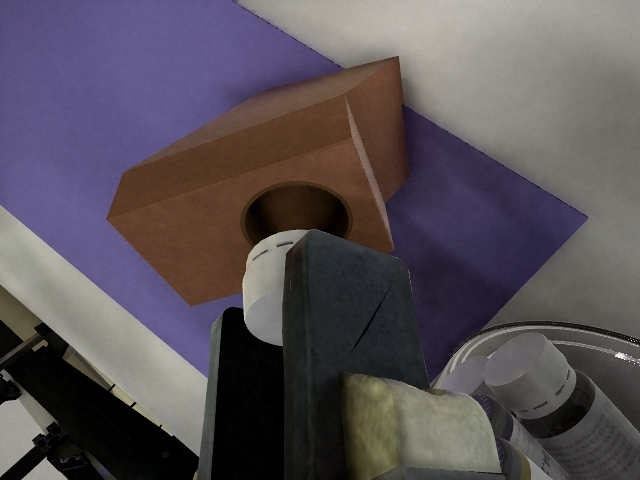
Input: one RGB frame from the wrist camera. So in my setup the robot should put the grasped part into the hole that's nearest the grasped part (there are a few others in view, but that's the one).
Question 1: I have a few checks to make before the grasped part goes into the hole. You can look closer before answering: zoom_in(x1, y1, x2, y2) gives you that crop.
zoom_in(180, 130, 420, 370)
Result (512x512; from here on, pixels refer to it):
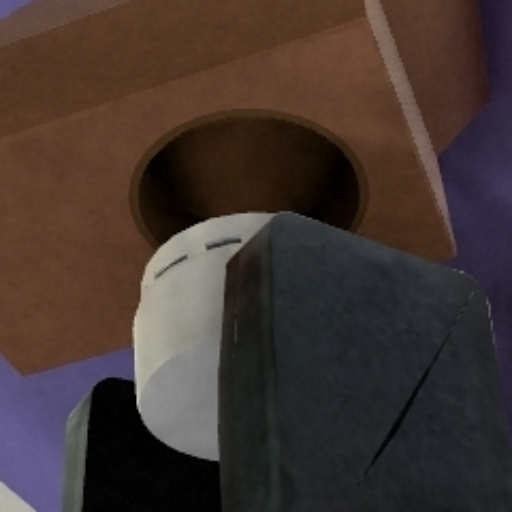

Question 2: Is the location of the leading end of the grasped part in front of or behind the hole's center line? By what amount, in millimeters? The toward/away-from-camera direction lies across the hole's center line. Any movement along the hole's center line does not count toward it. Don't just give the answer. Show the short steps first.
Leading end at (249, 285), hole at (249, 202)
Gap along the axis ≈ 13.1 mm
Pushed straight in, it lands at (247, 191)
Its miss has a component of 11.0 px toward the viewer
Scale that way ≈ 6.82 px/mm
Offset = 11.0 / 6.82 = 1.6 mm
So: in front, 1.6 mm

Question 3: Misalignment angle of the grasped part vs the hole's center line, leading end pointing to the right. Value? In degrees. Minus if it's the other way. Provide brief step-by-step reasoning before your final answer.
Leading end at (249, 285)
10 mm back along its center line: (256, 371)
If it were straight, that would be at (252, 369)
The difference has a component of 4.9 px to the right
At about 11.16 px/mm, that's 4.9 / 11.16 = 0.4 mm
Its tail end leans asin(0.4 / 10) = 2° that way, so its leading end points to the left
So: -2
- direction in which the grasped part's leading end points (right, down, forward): [-0.09, -0.74, 0.66]
